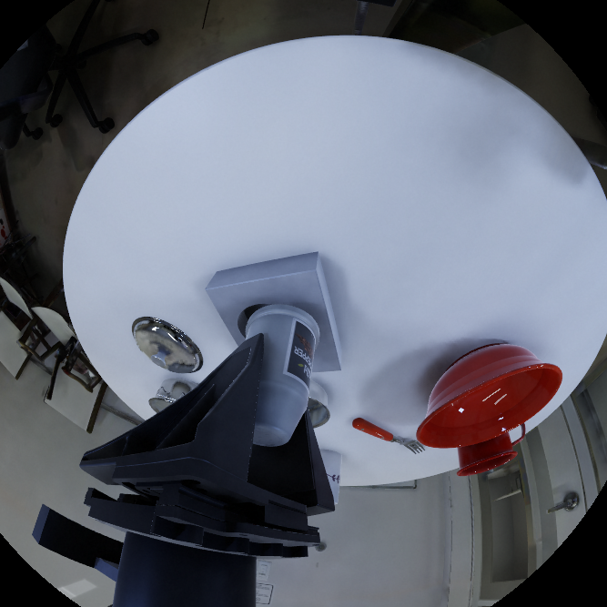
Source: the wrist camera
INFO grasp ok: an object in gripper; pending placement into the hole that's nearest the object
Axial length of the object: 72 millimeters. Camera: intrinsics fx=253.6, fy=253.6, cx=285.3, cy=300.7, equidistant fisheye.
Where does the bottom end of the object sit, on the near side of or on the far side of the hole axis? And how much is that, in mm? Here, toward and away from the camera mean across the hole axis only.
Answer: 16.3 mm to the near side
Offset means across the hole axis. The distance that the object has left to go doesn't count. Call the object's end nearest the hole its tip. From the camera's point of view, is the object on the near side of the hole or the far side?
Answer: The near side.
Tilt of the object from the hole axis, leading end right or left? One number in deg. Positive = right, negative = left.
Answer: 0
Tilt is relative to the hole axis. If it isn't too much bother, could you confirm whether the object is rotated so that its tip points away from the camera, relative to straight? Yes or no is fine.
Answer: Yes
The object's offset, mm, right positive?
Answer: 9.3 mm
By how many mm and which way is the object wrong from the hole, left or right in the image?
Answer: 9.3 mm right
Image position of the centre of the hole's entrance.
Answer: (269, 328)
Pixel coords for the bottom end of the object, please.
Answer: (282, 331)
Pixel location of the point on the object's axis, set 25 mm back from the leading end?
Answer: (276, 361)
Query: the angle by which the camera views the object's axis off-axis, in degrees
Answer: 43
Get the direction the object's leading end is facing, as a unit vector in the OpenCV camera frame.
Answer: [0.14, -0.58, 0.80]
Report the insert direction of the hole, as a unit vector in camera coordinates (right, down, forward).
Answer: [0.16, -0.63, 0.76]
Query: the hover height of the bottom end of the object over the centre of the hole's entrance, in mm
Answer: 14.7
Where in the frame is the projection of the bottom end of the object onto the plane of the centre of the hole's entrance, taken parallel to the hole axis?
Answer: (286, 316)
